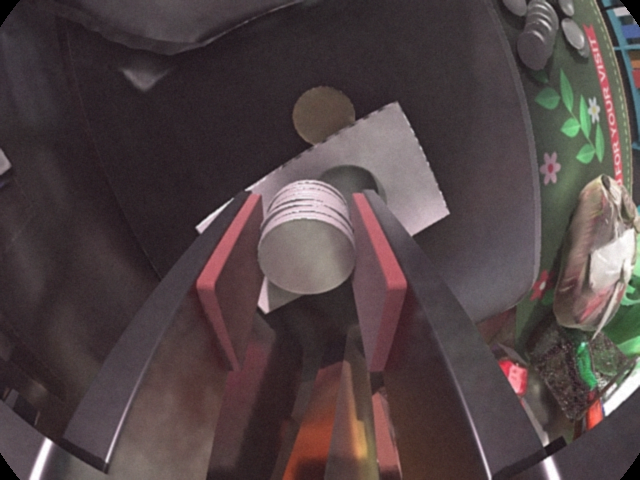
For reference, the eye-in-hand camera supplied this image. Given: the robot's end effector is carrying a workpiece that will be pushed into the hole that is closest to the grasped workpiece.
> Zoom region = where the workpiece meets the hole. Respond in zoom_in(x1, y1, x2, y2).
zoom_in(200, 70, 470, 340)
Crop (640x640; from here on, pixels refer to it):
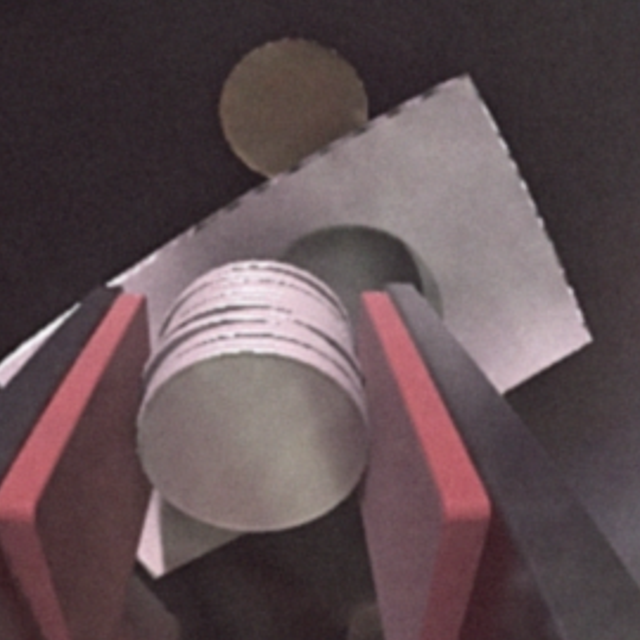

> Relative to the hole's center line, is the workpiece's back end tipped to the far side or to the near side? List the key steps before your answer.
If it were straight, the workpiece would be seen about 17° from end-on
It's seen about 30° from end-on
Its back end leans 30 - 17 = 13° to the far side, so its leading end points to the near side
So: far side

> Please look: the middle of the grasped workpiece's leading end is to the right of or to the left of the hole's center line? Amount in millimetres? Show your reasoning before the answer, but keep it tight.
Leading end at (256, 348), hole at (349, 319)
Gap along the axis ≈ 7.2 mm
Pushed straight in, it lands at (257, 333)
Its miss has a component of 93.0 px left
Scale that way ≈ 7.0 px/mm
Offset = 93.0 / 7.0 = 13.3 mm
So: left, 13.3 mm

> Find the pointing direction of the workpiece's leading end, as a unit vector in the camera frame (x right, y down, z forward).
[-0.01, -0.58, 0.82]

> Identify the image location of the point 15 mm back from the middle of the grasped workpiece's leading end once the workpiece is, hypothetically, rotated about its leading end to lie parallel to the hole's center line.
(253, 389)
